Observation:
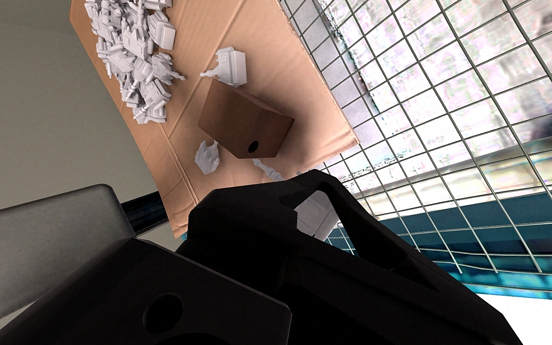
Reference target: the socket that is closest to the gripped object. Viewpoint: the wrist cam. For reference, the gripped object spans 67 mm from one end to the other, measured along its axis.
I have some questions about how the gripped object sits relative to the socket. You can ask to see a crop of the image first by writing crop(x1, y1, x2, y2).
crop(200, 110, 300, 210)
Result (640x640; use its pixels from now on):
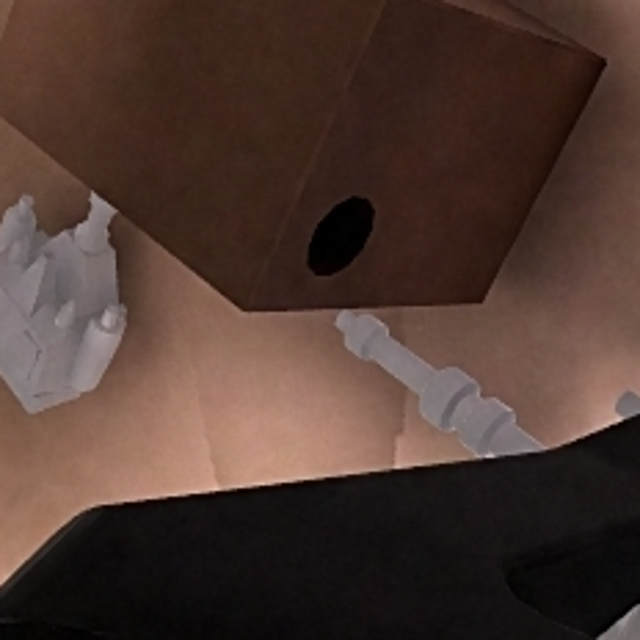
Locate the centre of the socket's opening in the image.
(341, 237)
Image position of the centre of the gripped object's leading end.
(342, 318)
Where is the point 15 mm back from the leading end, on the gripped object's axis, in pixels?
(442, 394)
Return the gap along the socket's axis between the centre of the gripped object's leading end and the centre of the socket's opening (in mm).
6.4 mm
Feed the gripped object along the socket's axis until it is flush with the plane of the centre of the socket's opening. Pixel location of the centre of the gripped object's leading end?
(302, 287)
